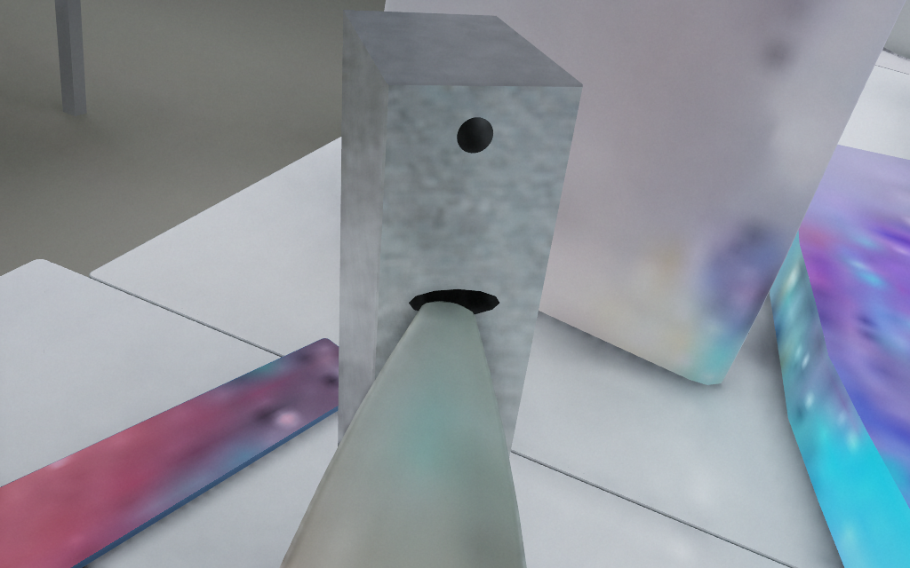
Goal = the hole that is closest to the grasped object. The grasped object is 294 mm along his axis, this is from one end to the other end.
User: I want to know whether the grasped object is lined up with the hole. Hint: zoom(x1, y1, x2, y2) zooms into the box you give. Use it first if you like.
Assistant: zoom(350, 118, 800, 568)
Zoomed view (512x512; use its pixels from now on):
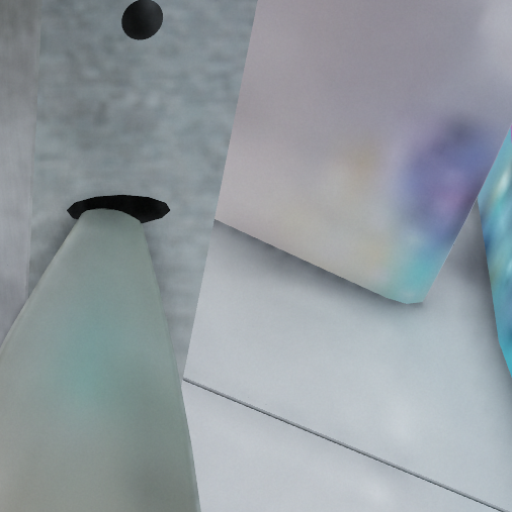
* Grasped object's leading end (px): (112, 214)
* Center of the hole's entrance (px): (119, 210)
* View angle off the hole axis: 38.8°
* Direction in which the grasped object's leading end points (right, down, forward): [0.08, -0.51, 0.85]
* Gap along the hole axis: 4 mm
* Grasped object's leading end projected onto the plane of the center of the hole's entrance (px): (105, 197)

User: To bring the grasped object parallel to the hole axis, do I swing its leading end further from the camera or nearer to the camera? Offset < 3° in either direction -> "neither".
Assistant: Nearer

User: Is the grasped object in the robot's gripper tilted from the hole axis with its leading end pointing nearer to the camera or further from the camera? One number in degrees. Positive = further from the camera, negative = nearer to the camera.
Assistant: 10.4

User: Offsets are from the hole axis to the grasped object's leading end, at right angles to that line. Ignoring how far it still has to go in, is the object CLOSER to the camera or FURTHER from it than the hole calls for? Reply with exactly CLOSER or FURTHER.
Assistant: CLOSER

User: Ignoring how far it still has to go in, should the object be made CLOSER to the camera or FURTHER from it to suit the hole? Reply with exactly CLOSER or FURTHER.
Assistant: FURTHER

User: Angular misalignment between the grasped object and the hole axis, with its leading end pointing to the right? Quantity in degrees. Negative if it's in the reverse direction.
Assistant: 17.3

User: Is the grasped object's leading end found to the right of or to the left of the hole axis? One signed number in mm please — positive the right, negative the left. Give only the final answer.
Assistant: -1

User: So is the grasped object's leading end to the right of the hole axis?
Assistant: No
